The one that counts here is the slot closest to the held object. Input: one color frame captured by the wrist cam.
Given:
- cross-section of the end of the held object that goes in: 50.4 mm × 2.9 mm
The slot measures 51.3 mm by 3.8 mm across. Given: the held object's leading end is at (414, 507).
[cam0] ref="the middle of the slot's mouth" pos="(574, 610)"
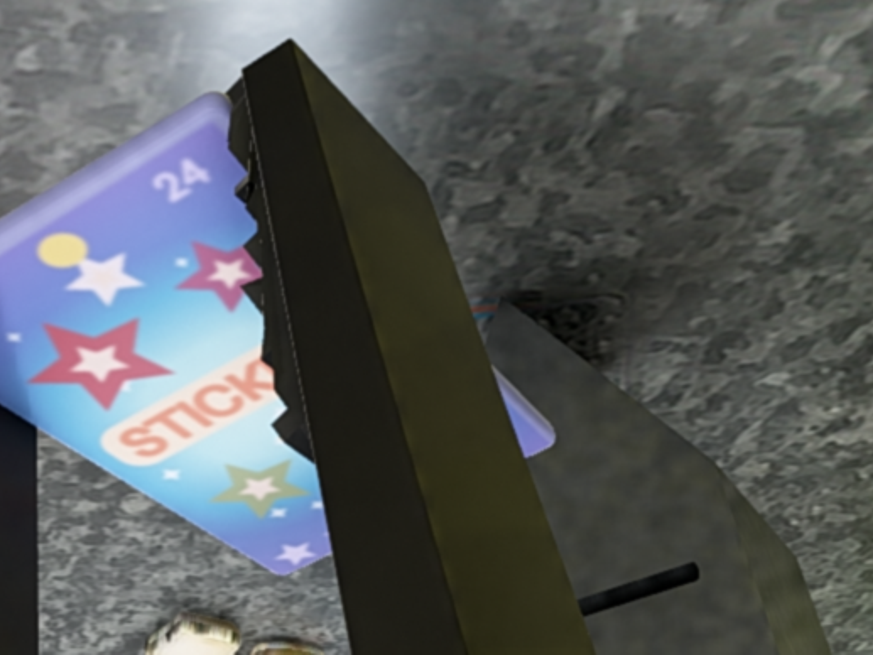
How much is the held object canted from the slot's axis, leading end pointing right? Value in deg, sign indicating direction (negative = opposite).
1

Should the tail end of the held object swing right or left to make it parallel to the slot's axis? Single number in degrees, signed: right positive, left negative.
1

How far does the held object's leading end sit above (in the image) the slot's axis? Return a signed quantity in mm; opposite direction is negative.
-14

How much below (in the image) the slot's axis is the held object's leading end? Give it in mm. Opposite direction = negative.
14

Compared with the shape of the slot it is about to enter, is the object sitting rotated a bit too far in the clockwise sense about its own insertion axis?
No

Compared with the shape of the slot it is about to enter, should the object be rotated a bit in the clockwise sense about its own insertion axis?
Yes

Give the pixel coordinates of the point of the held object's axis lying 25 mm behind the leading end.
(323, 437)

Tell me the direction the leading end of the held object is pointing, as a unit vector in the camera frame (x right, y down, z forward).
[0.58, 0.54, 0.61]

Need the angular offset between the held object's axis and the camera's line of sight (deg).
38

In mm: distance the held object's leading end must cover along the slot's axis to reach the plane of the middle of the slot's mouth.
79 mm

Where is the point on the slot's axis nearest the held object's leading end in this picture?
(365, 440)
